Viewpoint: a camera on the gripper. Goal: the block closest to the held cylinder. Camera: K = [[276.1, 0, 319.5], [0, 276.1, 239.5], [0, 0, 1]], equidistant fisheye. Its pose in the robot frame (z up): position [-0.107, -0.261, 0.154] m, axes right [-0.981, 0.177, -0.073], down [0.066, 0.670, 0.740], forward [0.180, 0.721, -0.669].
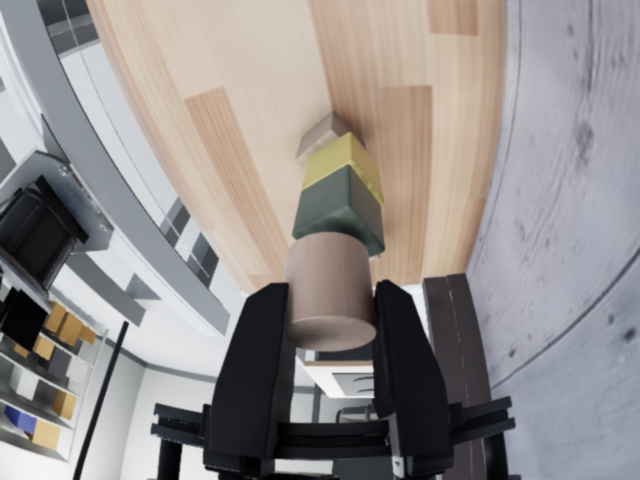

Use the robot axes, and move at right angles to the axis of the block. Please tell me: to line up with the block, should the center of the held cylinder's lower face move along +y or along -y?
+y
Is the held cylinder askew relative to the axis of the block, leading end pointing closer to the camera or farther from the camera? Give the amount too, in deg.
1.2° closer
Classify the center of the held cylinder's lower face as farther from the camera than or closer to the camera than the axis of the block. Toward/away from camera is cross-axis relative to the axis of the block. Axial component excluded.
Closer
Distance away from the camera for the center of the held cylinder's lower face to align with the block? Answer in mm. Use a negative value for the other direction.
+3.5
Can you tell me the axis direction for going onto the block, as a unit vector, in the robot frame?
[0.00, 0.00, -1.00]
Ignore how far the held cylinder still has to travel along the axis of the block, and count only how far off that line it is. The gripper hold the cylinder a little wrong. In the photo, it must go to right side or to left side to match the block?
Right side
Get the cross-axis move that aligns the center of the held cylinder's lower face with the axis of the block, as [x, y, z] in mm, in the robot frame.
[-3.5, 4.2, 0.0]
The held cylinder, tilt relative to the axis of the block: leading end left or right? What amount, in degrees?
4.1° left
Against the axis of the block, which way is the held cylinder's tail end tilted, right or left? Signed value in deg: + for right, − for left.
+4.1
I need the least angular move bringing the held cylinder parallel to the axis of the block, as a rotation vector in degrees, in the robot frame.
[2, 4, 0]
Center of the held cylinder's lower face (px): (327, 259)
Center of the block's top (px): (339, 244)
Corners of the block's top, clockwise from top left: (289, 236), (349, 206), (387, 252), (332, 273)
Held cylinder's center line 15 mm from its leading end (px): (328, 297)
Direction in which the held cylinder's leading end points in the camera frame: [0.00, -0.76, 0.65]
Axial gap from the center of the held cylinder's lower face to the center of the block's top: 10.0 mm
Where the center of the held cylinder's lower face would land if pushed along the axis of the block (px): (328, 238)
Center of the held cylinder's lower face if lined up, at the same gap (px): (338, 266)
